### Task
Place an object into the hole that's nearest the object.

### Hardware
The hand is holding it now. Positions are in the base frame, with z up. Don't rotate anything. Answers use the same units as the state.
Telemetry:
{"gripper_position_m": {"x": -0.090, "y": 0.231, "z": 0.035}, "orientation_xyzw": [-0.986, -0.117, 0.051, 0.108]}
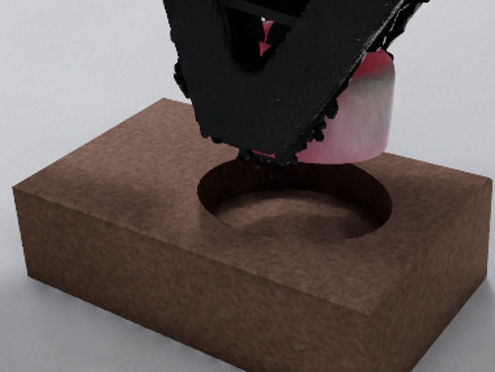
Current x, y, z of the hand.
{"x": -0.090, "y": 0.231, "z": 0.035}

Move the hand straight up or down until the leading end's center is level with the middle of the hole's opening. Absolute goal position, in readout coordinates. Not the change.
{"x": -0.090, "y": 0.231, "z": 0.022}
